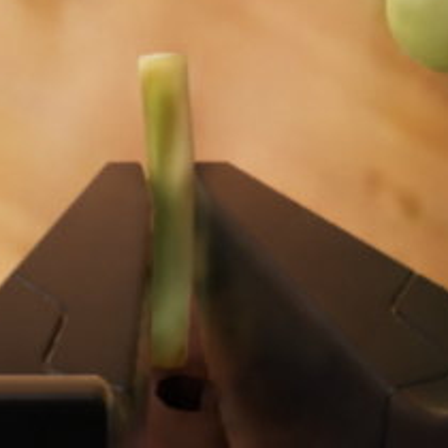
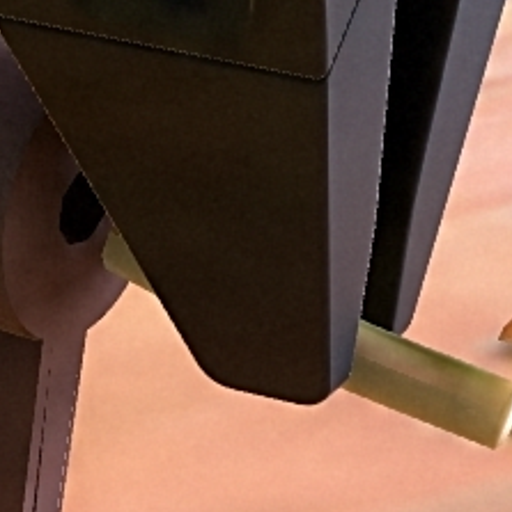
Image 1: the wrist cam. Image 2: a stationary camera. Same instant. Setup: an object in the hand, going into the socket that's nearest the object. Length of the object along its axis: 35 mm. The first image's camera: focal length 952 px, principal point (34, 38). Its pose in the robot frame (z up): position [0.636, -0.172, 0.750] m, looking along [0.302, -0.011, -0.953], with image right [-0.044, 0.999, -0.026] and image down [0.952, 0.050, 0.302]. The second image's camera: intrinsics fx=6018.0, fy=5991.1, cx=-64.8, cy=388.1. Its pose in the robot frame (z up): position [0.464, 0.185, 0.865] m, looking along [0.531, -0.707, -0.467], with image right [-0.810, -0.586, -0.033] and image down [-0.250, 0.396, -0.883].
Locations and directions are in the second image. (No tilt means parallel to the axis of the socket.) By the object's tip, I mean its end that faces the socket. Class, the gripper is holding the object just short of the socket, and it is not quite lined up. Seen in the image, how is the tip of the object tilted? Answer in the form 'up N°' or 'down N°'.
up 8°
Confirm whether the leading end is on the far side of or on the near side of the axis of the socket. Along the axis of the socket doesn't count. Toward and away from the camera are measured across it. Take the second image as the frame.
far side
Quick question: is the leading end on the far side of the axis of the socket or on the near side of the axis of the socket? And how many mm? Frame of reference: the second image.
far side, 4 mm
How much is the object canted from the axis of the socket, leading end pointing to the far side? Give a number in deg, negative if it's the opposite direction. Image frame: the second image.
-9
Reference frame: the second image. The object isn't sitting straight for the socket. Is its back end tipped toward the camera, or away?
Away
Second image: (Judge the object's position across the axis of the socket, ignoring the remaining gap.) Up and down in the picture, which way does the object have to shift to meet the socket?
Up
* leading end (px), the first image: (163, 359)
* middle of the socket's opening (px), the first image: (185, 392)
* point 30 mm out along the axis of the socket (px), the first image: (213, 142)
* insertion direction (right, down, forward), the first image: [-0.04, 0.95, 0.30]
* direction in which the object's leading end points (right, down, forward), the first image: [0.01, 1.00, 0.09]
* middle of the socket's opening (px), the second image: (84, 204)
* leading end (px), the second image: (119, 237)
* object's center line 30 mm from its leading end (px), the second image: (456, 394)
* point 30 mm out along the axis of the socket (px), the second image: (417, 298)
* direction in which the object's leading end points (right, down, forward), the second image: [-0.83, -0.40, 0.38]
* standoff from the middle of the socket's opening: 2 mm
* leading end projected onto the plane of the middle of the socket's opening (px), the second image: (101, 232)
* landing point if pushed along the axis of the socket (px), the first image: (162, 372)
